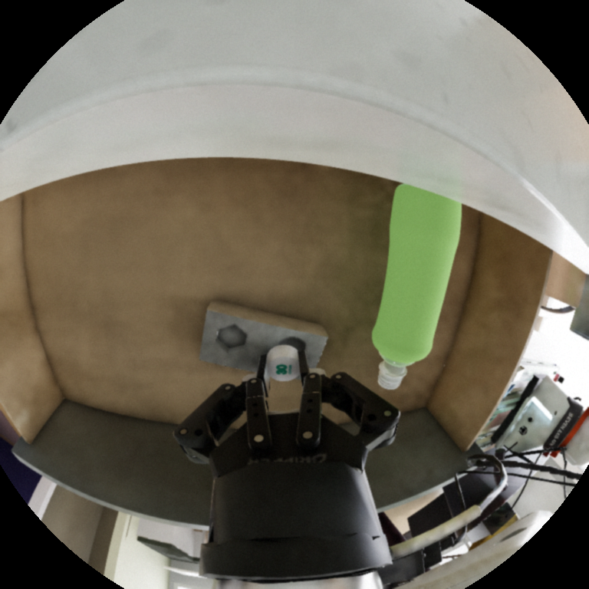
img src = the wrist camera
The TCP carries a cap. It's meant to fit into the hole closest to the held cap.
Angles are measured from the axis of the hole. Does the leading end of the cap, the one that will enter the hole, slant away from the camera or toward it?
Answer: toward
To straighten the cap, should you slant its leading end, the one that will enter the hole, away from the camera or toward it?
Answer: away
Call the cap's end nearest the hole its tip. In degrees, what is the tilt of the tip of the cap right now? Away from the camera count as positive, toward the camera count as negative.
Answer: -6°
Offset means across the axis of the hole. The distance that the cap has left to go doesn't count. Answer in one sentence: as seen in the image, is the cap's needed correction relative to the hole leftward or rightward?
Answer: Its needed correction is rightward.
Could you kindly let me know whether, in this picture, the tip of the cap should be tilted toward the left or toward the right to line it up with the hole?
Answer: The tip should be tilted toward the left.
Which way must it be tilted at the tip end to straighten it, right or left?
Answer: left
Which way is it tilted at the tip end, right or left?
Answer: right
